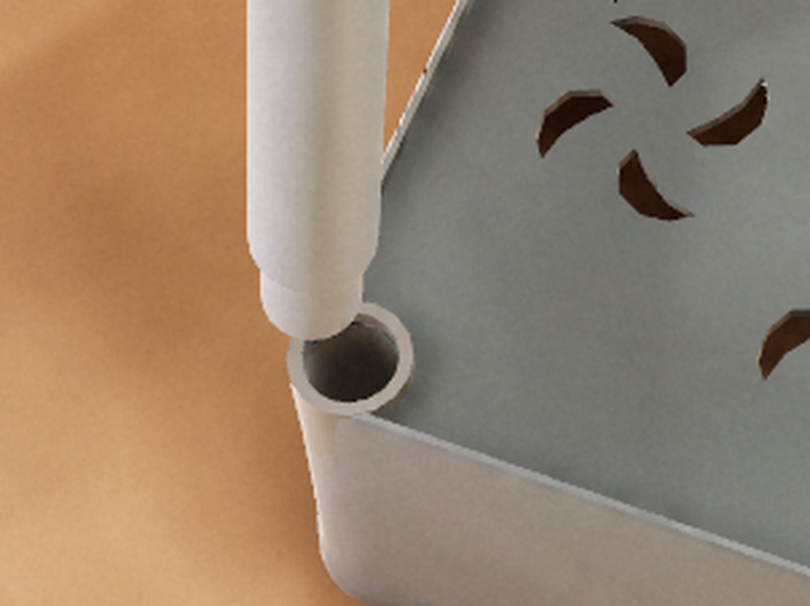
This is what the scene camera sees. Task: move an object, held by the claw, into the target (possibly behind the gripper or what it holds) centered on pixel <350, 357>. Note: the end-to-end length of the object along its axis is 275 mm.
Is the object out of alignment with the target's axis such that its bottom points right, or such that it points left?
left
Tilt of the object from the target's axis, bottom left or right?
left
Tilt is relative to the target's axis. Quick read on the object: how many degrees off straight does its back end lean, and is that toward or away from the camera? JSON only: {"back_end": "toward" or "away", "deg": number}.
{"back_end": "toward", "deg": 4}
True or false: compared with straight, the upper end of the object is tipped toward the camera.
True
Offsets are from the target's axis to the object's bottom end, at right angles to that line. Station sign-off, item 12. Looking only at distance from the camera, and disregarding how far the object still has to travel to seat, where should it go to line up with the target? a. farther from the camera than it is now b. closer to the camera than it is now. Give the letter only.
a
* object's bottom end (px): (311, 293)
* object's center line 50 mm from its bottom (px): (315, 121)
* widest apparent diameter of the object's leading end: 100 px
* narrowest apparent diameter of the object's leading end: 91 px
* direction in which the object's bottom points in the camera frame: [-0.05, 0.42, 0.91]
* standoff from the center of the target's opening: 37.0 mm
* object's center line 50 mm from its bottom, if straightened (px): (266, 103)
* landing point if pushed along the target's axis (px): (341, 421)
